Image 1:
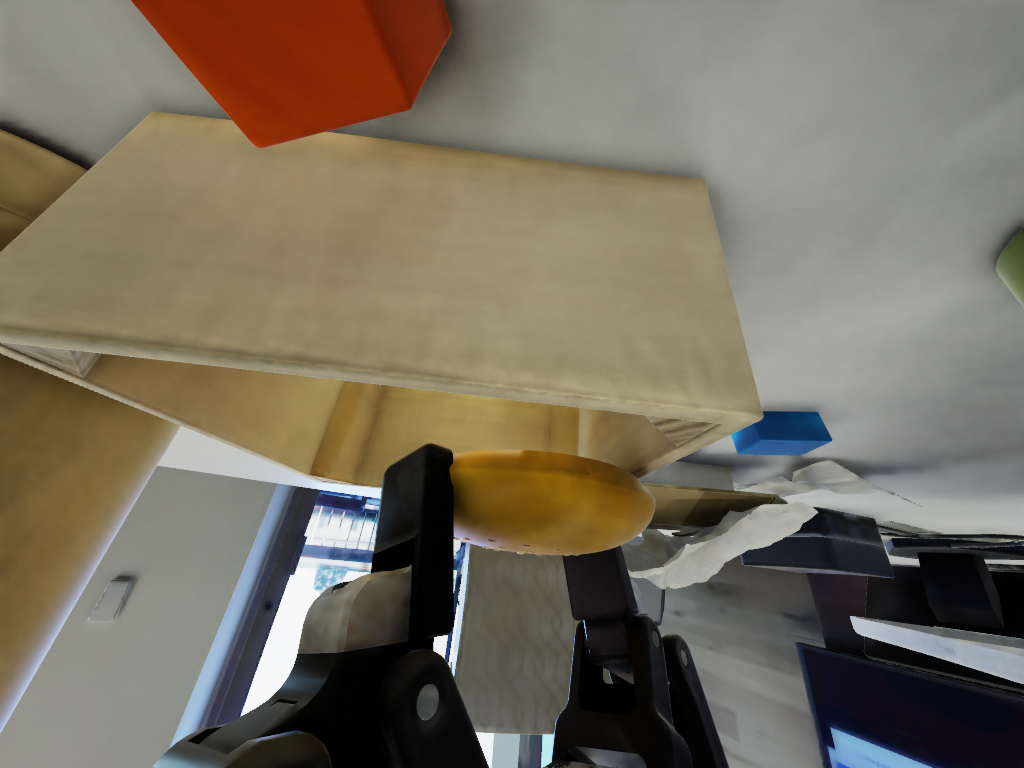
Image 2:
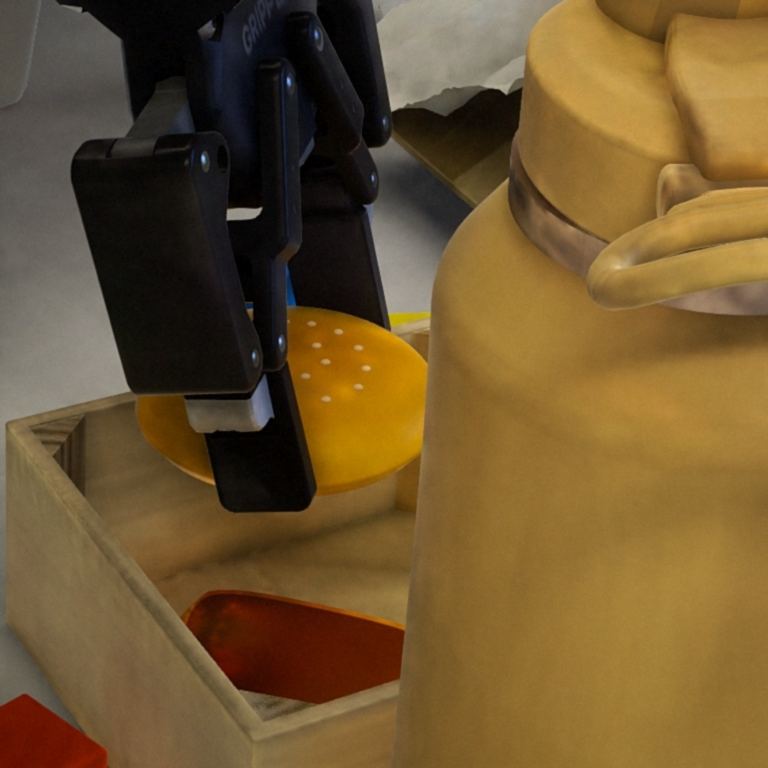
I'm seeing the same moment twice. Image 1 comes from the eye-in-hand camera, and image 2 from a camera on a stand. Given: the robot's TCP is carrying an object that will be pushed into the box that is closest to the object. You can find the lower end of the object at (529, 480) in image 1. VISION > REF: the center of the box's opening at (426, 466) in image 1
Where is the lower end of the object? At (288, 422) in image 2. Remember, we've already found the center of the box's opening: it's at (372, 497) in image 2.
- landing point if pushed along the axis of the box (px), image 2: (288, 429)
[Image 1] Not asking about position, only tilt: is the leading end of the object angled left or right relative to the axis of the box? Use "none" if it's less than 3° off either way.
none
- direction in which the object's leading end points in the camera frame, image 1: [0.08, -0.89, 0.46]
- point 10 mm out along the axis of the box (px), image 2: (375, 462)
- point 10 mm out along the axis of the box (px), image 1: (420, 497)
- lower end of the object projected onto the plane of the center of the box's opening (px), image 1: (529, 474)
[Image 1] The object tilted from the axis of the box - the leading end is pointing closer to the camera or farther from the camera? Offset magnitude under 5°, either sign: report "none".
none
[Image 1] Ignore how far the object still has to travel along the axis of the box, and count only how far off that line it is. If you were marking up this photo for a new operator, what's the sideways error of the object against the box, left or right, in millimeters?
Right, 33.6 mm
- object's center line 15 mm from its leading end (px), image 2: (290, 370)
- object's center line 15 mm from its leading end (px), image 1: (526, 531)
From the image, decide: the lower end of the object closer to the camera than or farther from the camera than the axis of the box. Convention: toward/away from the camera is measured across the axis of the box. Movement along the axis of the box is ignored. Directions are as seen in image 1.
closer
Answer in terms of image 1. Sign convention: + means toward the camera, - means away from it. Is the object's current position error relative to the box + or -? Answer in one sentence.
The error is +.
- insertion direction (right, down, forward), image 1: [0.09, -0.89, 0.45]
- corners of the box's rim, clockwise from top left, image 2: (25, 425), (460, 319), (739, 573), (261, 722)
